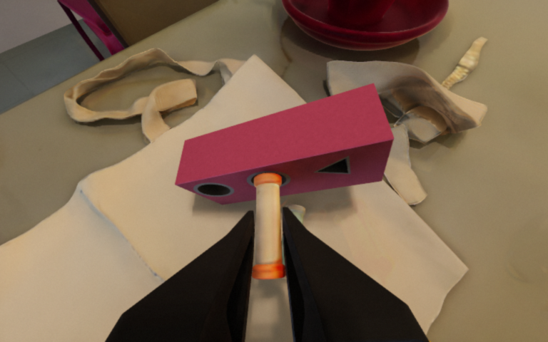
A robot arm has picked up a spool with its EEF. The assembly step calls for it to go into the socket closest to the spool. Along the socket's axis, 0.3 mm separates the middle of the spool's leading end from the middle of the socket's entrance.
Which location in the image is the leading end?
(267, 177)
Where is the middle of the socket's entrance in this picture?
(268, 180)
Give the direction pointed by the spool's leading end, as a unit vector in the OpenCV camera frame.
[-0.03, -0.91, 0.42]
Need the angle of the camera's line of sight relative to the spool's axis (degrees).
67
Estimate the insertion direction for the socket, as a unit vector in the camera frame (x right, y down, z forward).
[-0.02, -0.90, 0.44]
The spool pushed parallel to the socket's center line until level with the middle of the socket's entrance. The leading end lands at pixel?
(267, 176)
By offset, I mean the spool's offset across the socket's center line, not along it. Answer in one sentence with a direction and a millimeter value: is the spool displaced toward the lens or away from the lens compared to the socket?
It is displaced 5.8 mm toward the lens.
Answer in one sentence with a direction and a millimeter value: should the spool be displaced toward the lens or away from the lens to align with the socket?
It should be displaced 5.8 mm away from the lens.
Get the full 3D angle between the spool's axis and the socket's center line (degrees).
2
